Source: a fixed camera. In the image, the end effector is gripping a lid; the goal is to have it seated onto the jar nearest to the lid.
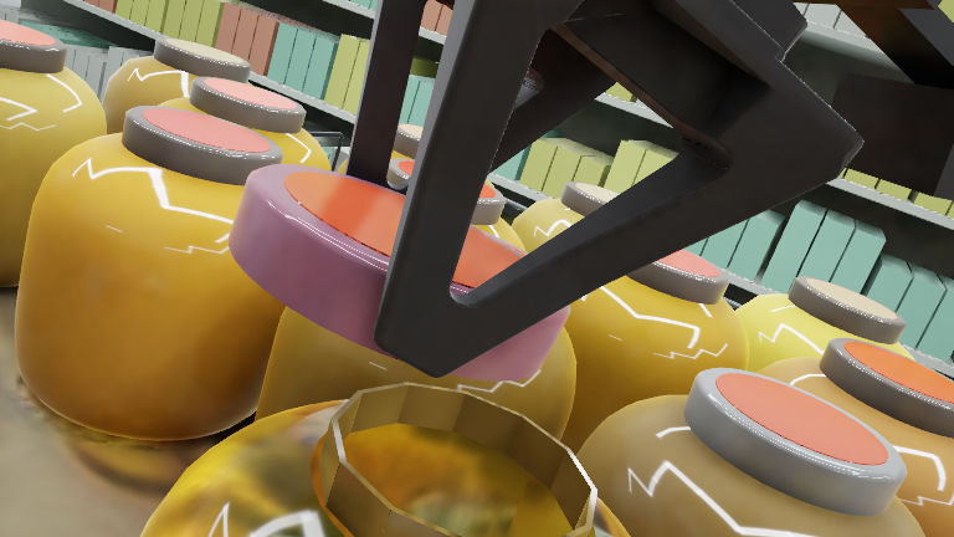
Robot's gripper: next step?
Swing the lid's back end 5° left and 4° toward the camera, pivoting on its leading end. Move the lid 27.0 mm right and 4.0 mm toward the camera. Then guide it straight on.
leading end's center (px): (392, 292)
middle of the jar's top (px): (466, 455)
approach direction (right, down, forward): [-0.31, 0.91, 0.29]
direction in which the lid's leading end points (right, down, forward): [-0.40, 0.89, 0.22]
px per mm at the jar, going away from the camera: 2.3
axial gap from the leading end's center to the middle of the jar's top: 29.5 mm
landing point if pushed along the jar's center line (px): (356, 408)
